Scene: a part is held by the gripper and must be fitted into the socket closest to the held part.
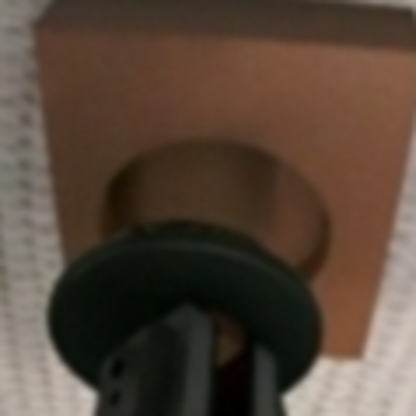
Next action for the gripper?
Swing the part's rear end 3° left, pivoting on its leading end. Shift the part 3.8 mm right and 5.8 mm to the far side. Then guide it straight in.
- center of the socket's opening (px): (213, 235)
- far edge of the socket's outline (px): (200, 313)
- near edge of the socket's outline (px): (229, 140)
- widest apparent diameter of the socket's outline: 234 px
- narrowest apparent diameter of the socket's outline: 174 px
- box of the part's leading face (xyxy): [80, 219, 294, 365]
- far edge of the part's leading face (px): (177, 365)
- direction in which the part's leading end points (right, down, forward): [0.00, -0.57, 0.82]
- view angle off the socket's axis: 42°
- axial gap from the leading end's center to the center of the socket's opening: 29.0 mm
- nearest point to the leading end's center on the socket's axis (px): (201, 319)
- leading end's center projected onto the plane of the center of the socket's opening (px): (201, 216)
